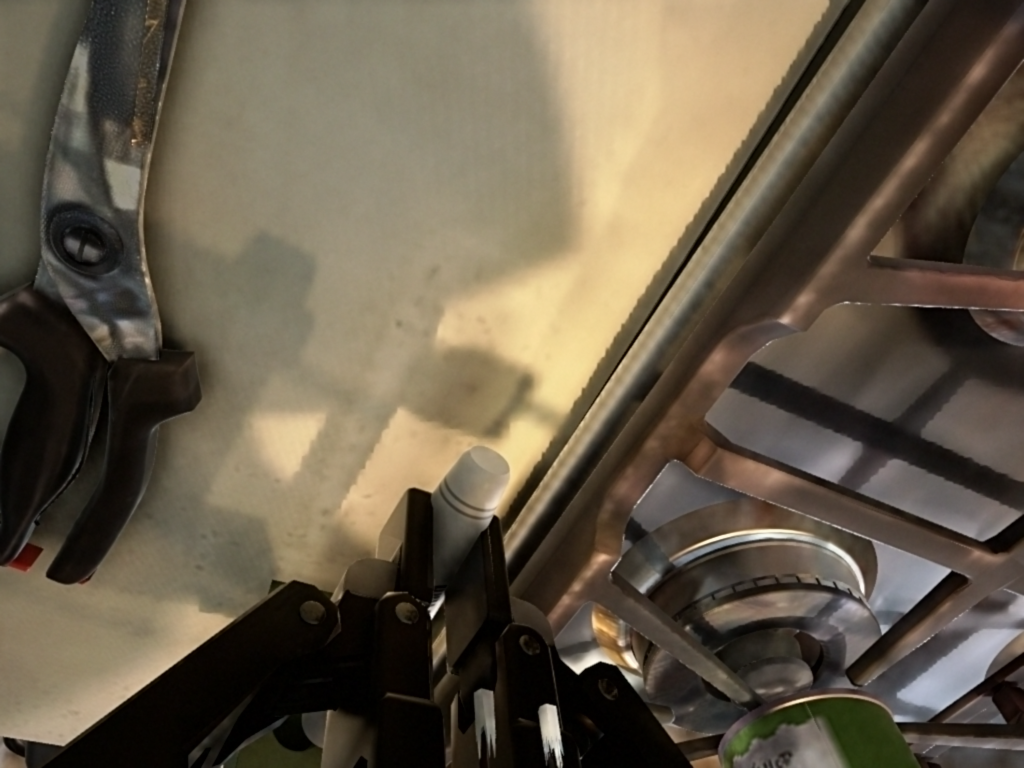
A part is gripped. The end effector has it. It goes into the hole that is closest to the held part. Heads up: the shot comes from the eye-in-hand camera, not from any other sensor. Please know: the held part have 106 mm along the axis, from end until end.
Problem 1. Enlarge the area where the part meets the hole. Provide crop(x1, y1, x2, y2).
crop(230, 568, 430, 768)
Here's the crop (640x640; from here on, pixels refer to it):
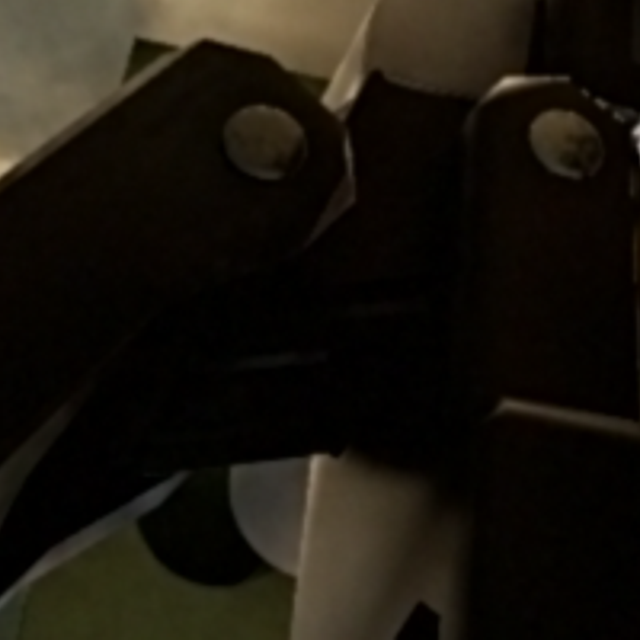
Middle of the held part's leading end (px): [320, 492]
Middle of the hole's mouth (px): [234, 474]
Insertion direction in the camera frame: [-0.43, 0.50, 0.75]
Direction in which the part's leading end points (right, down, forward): [-0.47, 0.80, 0.37]
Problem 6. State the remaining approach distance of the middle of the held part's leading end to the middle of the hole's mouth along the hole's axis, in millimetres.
Can't tell exactly from nearly end-on: roughly 0 to 13 mm. A side view would help.
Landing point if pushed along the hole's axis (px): [304, 500]
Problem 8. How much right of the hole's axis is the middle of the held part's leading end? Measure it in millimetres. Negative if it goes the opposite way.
+7.1
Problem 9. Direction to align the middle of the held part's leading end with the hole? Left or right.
Left
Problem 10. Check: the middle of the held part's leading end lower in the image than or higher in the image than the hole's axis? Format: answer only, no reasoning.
Lower
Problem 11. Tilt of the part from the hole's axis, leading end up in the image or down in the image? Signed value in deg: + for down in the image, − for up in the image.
+27
